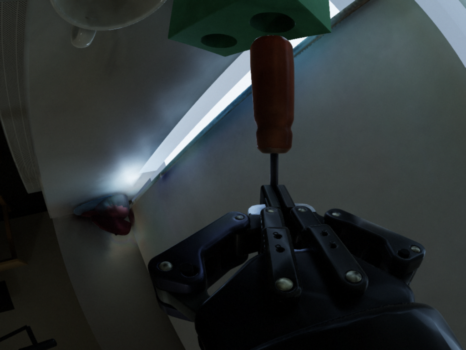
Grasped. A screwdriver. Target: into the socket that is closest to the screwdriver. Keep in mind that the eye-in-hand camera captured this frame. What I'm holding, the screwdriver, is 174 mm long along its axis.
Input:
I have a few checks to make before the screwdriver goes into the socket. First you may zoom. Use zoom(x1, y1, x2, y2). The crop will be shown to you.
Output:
zoom(130, 0, 400, 270)
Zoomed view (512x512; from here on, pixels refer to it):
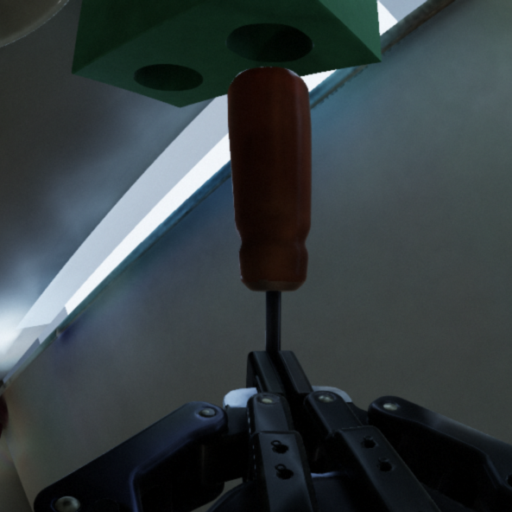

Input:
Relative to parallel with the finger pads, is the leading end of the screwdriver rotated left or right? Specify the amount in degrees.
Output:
0.0°

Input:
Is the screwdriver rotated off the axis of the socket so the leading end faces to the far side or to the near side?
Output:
far side

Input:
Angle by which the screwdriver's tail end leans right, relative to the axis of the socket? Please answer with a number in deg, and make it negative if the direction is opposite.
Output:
4.0

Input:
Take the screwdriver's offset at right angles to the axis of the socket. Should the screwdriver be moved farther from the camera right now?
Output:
Yes

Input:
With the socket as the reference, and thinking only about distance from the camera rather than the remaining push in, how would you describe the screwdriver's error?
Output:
Closer to the camera than the target
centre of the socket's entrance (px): (269, 44)
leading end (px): (267, 82)
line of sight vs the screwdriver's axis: 60.9°
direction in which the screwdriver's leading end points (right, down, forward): [0.00, -1.00, -0.04]
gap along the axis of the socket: 21.9 mm
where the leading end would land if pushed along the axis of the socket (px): (268, 38)
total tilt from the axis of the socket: 6.7°
